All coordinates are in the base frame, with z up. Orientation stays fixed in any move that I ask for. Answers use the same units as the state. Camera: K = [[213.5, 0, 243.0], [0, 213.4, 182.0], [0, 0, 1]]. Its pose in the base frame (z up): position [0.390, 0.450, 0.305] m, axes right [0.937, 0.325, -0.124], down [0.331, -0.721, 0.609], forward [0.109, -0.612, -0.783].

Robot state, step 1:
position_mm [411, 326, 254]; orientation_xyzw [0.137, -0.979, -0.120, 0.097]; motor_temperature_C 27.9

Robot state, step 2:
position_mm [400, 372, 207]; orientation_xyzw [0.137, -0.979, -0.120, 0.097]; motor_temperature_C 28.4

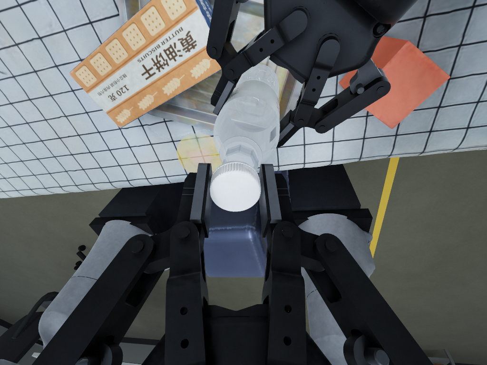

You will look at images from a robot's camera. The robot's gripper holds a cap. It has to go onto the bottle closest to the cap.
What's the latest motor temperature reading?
28.4 C
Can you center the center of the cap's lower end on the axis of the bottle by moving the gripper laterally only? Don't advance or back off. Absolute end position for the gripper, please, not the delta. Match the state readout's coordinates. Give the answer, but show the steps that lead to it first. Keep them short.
Now at [400, 372, 207]
Move by [0, 1, 0]
x: 400 + 0 = 400
y: 372 + 1 = 373
z: 207 + 0 = 207
So: [400, 373, 207]
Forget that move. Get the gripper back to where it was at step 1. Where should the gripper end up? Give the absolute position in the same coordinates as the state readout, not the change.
[411, 326, 254]
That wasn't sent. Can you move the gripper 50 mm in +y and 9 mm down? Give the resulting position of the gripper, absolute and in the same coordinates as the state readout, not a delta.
[400, 422, 198]
